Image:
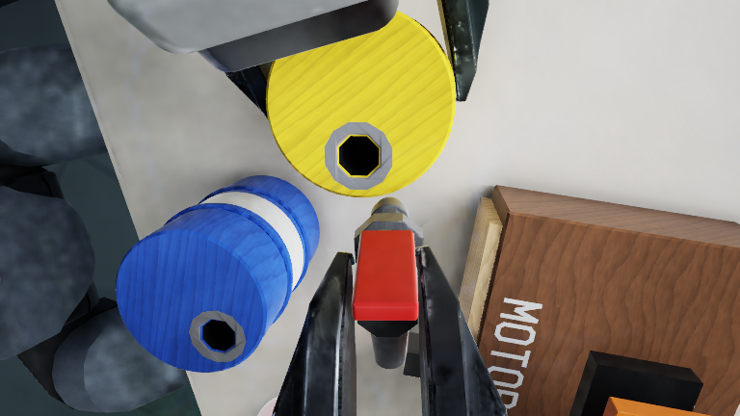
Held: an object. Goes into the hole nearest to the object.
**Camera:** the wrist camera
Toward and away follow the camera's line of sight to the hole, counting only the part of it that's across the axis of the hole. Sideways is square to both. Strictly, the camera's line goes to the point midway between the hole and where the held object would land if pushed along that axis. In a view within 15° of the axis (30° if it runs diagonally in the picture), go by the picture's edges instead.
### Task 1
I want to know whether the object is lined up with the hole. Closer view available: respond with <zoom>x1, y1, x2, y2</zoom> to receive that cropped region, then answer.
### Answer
<zoom>300, 40, 550, 290</zoom>
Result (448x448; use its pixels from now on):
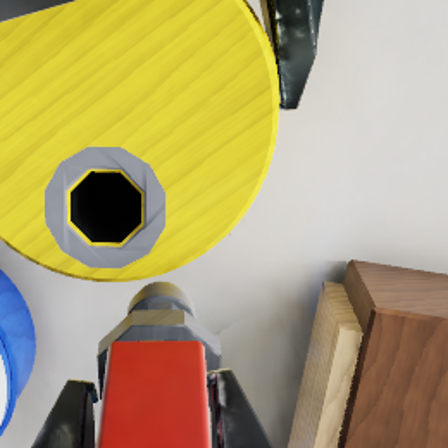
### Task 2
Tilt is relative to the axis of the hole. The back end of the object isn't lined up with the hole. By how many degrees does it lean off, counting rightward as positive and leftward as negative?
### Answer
+9°
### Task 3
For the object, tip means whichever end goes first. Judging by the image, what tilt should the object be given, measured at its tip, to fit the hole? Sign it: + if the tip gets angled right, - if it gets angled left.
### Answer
9°
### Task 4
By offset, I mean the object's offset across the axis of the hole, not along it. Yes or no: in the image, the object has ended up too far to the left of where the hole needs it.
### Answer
No
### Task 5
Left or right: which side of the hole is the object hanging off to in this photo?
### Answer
right
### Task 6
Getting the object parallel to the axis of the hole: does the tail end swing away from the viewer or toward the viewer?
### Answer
Toward
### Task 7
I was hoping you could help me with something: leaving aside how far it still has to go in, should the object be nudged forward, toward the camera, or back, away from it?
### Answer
forward
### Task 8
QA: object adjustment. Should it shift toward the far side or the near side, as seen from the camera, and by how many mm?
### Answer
Near side, 10.2 mm
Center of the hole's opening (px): (105, 208)
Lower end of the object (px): (161, 304)
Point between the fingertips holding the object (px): (156, 373)
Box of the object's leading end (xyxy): [132, 278, 190, 329]
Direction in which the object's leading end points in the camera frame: [0.05, -0.48, 0.88]
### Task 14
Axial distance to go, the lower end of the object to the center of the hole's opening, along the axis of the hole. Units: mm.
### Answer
Can't tell exactly from nearly end-on: roughly 1 to 18 mm. A look from the side would settle it.
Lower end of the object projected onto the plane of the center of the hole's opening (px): (163, 297)
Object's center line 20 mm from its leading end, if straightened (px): (150, 342)
